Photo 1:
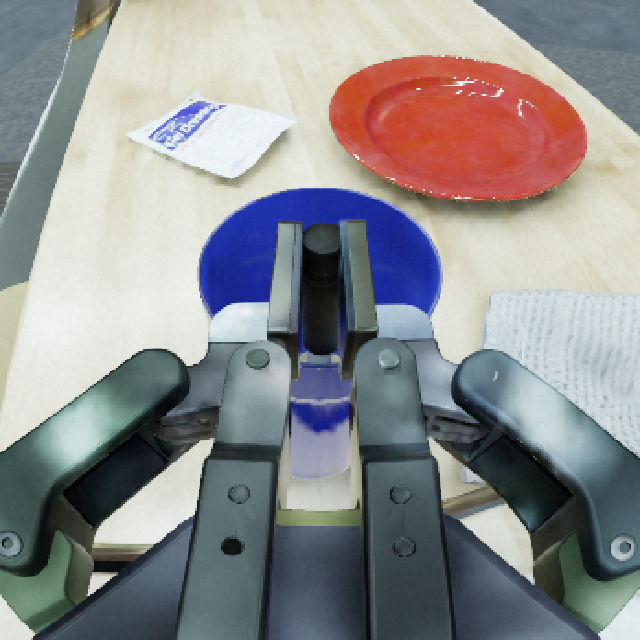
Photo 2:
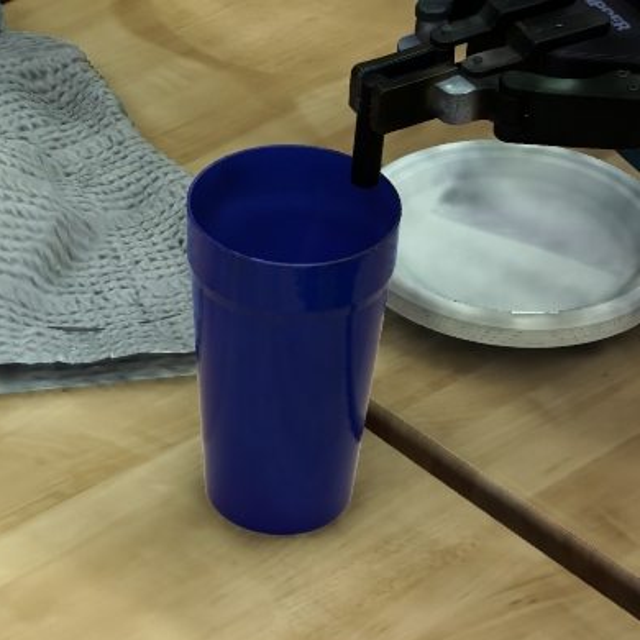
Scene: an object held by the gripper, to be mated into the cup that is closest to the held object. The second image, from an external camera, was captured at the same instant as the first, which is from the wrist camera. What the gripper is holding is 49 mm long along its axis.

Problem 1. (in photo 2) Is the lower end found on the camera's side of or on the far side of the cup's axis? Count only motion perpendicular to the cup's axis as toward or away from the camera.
far side
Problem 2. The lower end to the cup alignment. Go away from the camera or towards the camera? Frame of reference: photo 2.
towards
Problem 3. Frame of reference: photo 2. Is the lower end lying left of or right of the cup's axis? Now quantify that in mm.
right, 28.0 mm
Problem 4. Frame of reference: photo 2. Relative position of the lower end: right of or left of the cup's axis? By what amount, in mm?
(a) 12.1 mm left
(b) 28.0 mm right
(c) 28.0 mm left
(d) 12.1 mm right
b
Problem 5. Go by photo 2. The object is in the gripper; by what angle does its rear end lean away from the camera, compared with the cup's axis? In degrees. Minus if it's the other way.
0
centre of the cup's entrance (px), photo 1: (320, 263)
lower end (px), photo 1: (321, 339)
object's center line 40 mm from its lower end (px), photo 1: (323, 258)
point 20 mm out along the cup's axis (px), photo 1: (322, 223)
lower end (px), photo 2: (364, 180)
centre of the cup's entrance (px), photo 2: (294, 203)
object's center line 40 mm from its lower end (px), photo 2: (373, 97)
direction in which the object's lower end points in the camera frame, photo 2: [-0.02, 0.79, 0.61]
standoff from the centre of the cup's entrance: 0.7 mm
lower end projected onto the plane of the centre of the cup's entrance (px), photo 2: (364, 181)
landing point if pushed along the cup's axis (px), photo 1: (321, 341)
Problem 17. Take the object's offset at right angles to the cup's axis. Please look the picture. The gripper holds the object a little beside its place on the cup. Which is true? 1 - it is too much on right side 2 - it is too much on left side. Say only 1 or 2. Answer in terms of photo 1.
1
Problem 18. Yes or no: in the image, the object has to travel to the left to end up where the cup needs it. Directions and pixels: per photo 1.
Yes
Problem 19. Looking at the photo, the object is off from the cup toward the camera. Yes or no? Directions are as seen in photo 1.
Yes
